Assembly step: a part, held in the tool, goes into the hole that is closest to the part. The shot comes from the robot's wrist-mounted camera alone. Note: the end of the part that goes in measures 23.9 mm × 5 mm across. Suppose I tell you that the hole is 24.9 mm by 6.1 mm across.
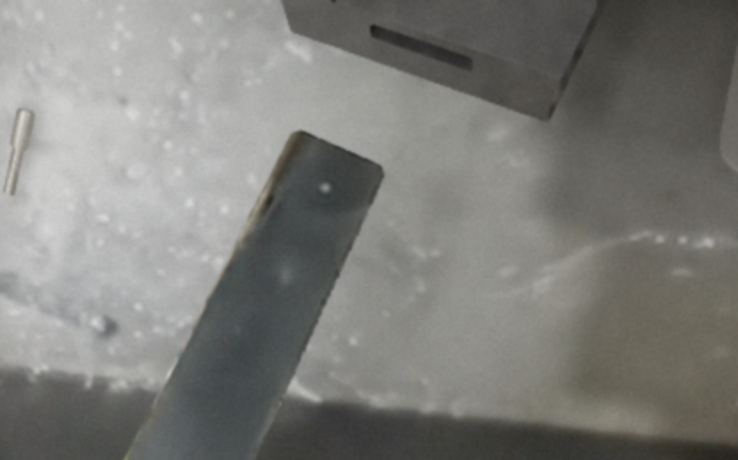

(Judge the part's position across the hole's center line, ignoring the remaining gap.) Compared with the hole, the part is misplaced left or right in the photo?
Left
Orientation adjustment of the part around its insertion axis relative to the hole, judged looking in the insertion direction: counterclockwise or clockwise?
counterclockwise
